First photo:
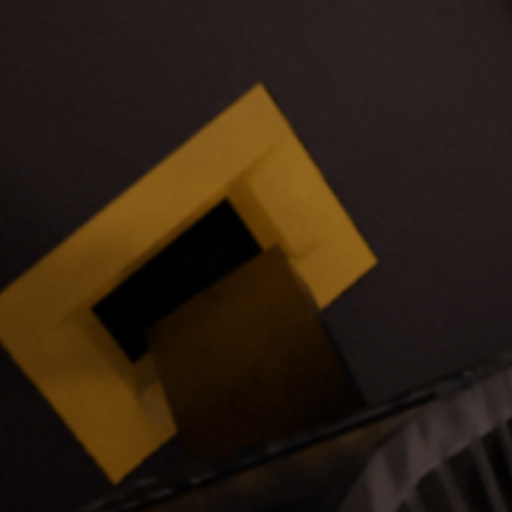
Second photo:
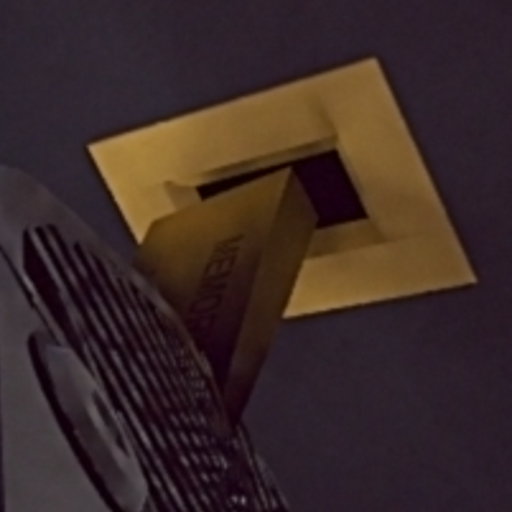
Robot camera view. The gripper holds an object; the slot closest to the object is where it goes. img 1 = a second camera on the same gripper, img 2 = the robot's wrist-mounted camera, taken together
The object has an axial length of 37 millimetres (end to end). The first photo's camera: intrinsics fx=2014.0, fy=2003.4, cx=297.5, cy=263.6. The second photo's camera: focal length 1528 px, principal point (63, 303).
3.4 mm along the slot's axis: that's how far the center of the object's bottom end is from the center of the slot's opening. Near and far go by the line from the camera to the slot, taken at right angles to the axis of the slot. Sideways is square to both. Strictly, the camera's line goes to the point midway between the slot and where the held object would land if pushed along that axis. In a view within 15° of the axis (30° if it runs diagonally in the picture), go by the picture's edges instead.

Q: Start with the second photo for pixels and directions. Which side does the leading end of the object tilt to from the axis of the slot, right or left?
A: left

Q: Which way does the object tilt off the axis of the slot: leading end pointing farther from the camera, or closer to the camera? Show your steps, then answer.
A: If it were straight, the object would be seen about 41° from end-on
It's seen about 29° from end-on
Its rear end leans 41 - 29 = 12° closer to the camera, so its leading end points farther from the camera
Answer: farther
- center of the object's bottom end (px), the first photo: (226, 308)
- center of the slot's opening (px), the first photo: (187, 286)
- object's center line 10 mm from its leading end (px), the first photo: (253, 374)
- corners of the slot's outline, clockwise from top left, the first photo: (79, 312), (238, 183), (290, 261), (137, 388)
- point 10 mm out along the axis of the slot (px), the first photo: (246, 328)
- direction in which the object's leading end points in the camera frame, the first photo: [-0.21, -0.42, 0.88]
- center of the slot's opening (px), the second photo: (271, 211)
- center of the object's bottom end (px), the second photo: (233, 219)
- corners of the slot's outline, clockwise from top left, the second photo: (170, 187), (334, 143), (378, 237), (214, 272)
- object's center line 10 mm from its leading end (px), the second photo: (205, 286)
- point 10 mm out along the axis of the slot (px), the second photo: (211, 282)
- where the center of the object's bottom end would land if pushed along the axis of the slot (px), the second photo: (253, 196)
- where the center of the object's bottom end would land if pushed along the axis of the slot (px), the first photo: (206, 294)
